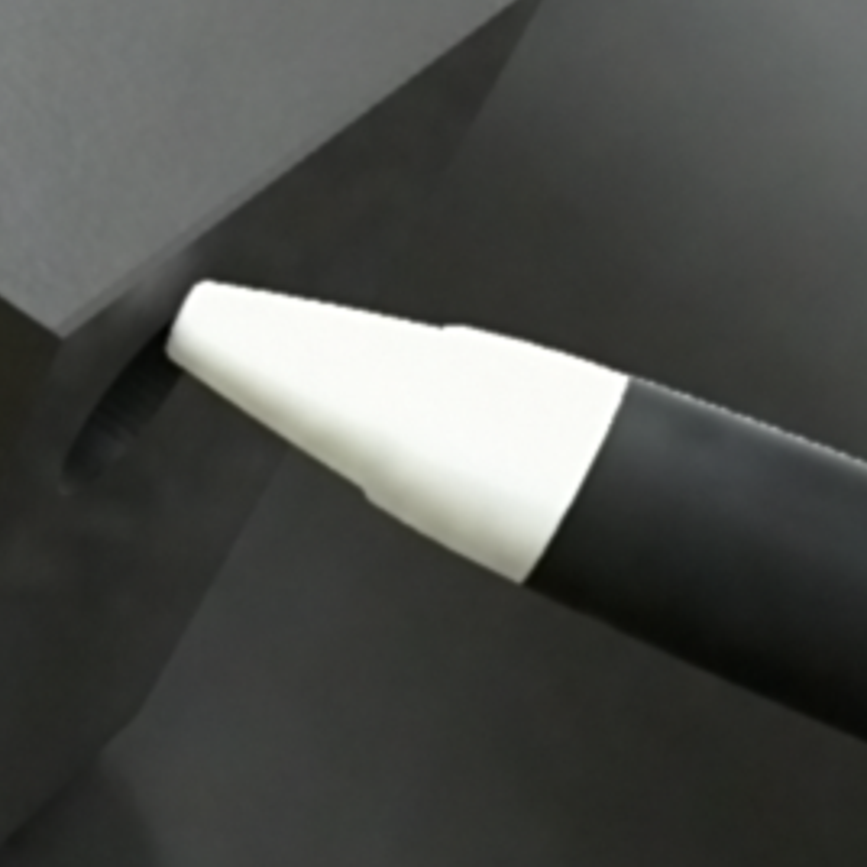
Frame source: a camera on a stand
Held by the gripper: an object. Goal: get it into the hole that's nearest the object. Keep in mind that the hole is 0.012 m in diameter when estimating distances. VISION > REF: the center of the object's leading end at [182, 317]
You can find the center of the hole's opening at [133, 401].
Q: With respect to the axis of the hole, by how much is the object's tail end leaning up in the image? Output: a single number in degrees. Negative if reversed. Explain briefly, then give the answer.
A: Leading end at [182, 317]
20 mm back along its center line: [611, 496]
If it were straight, that would be at [564, 569]
The difference has a component of 89.4 px up in the image
At about 23.3 px/mm, that's 89.4 / 23.3 = 3.8 mm
Its tail end leans asin(3.8 / 20) = 11° that way, so its leading end points down in the image
=> 11

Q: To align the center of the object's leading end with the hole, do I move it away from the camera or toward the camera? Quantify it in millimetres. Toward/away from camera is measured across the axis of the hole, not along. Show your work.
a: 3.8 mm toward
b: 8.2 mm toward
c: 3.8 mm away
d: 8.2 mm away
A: Leading end at [182, 317], hole at [133, 401]
Gap along the axis ≈ 1.4 mm
Pushed straight in, it lands at [158, 302]
Its miss has a component of 39.2 px toward the camera
Scale that way ≈ 4.77 px/mm
Offset = 39.2 / 4.77 = 8.2 mm
=> d

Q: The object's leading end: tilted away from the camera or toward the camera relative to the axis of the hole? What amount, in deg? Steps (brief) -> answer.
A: If it were straight, the object would be seen about 77° from end-on
It's seen about 84° from end-on
Its tail end leans 84 - 77 = 7° away from the camera, so its leading end points toward the camera
=> Toward, 7°

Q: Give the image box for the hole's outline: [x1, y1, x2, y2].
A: [58, 305, 206, 494]

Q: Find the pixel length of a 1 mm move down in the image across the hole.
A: 19.5
